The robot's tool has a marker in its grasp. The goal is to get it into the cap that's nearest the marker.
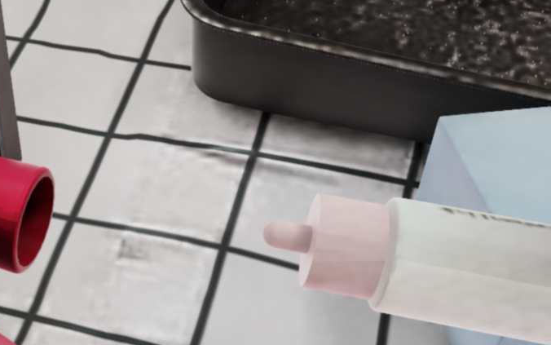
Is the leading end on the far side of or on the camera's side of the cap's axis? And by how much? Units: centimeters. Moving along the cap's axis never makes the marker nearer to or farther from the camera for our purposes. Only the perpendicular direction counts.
Camera's side, 0.62 cm
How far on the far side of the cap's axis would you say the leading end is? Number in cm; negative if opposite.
-0.62
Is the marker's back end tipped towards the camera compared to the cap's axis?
No
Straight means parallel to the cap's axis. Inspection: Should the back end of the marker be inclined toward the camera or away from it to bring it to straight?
The back end should be inclined 9° toward the camera.
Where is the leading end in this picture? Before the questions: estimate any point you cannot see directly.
[262, 231]
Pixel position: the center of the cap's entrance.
[35, 221]
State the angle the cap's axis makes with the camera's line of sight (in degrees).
73 deg
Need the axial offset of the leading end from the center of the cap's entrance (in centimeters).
3.26 cm
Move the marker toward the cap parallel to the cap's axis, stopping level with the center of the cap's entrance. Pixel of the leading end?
[35, 172]
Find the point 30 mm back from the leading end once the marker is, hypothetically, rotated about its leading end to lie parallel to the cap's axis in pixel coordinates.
[505, 294]
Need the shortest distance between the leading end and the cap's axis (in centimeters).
0.93 cm
